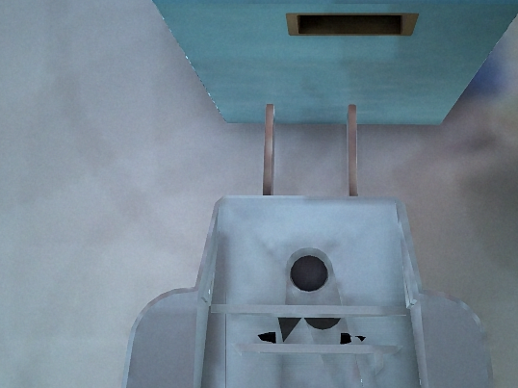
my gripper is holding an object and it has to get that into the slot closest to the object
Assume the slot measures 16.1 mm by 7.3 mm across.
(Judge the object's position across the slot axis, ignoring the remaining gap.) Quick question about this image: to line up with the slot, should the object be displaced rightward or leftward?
It should be displaced rightward.

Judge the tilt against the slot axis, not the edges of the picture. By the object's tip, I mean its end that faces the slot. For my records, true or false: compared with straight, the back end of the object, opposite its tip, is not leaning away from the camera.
True

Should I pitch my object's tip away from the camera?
No.

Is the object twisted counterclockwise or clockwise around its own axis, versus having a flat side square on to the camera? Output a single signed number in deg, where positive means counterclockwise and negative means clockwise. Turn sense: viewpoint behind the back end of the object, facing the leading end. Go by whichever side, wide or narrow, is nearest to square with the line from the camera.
0

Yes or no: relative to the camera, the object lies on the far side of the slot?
Yes
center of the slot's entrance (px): [351, 24]
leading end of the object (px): [311, 111]
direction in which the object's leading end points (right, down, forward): [0.02, -0.94, 0.33]
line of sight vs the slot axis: 68°
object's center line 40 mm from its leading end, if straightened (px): [306, 372]
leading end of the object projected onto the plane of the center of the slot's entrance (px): [312, 38]
